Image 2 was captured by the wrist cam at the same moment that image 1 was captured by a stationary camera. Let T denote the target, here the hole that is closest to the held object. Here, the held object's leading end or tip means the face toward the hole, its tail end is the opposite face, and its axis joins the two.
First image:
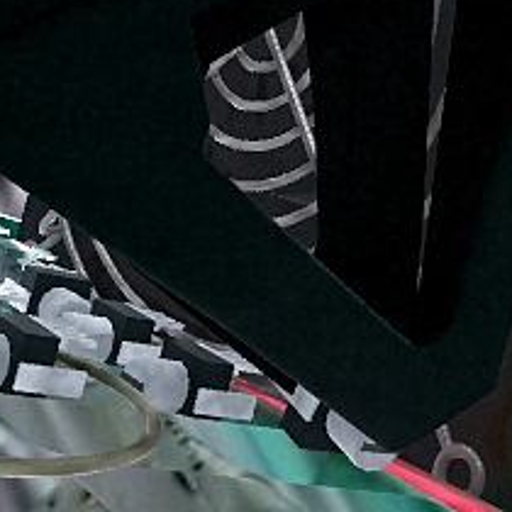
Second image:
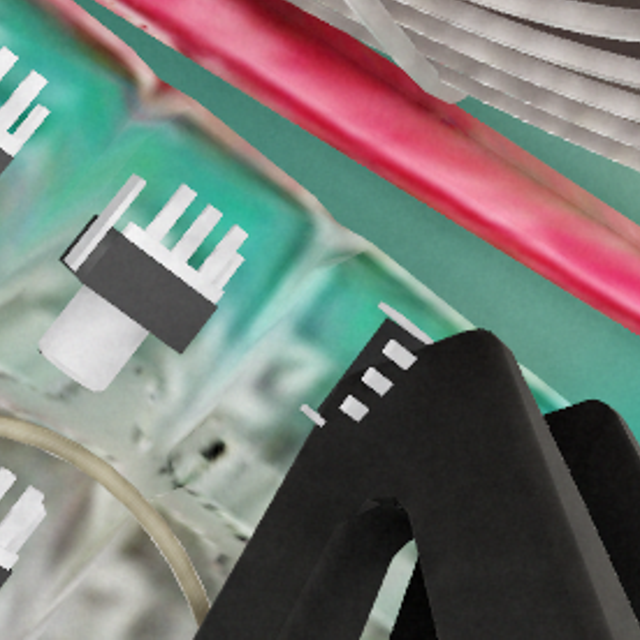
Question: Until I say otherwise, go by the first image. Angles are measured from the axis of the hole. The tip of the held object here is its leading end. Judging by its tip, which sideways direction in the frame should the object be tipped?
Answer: Right

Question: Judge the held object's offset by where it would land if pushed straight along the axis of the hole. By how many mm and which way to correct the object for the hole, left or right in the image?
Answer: 2 mm left

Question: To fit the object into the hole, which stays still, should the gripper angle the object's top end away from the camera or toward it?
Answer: Angle the top end 12 degrees away from the camera.

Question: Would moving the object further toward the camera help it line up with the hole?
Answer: Yes

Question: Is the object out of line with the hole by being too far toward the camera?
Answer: No
